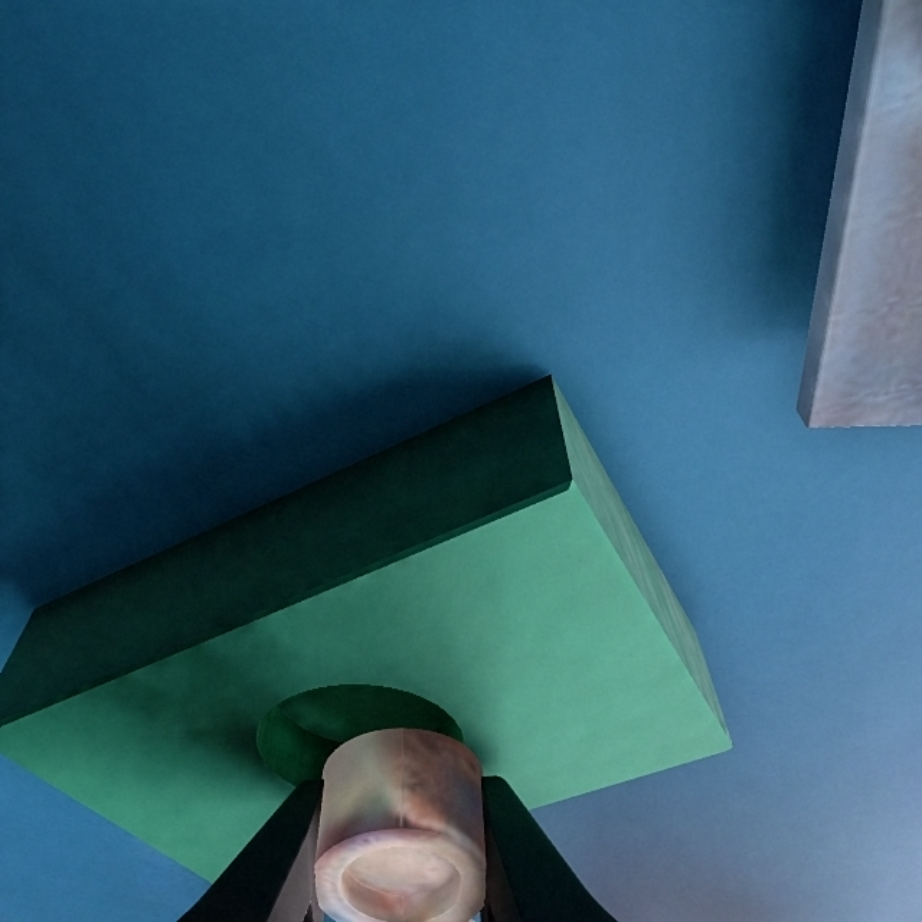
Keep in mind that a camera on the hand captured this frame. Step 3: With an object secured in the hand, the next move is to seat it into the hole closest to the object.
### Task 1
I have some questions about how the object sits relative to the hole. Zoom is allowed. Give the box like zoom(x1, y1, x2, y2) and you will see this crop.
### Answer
zoom(140, 392, 670, 922)
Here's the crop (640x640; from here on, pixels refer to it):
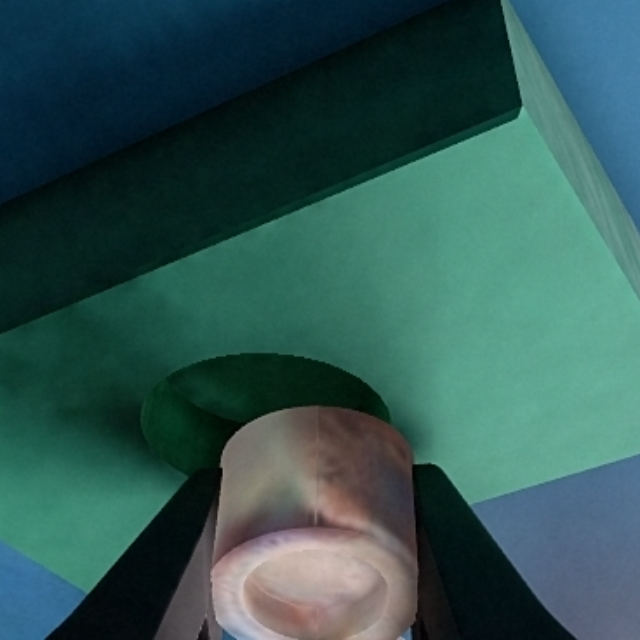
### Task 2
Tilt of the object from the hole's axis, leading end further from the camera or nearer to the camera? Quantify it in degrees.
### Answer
5° further
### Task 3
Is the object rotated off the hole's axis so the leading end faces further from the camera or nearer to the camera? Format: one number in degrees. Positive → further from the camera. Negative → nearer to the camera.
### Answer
+5
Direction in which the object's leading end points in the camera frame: [-0.03, -0.54, 0.84]
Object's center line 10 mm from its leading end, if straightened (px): (314, 556)
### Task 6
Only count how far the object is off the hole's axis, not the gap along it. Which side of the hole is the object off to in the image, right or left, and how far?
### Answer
Right, 6.0 mm
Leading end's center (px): (318, 468)
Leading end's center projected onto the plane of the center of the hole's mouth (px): (318, 459)
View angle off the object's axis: 54°
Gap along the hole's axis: 1.1 mm
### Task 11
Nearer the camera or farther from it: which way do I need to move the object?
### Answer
Nearer the camera.
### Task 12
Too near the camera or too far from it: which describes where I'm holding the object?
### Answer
Too far from it.
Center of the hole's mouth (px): (266, 429)
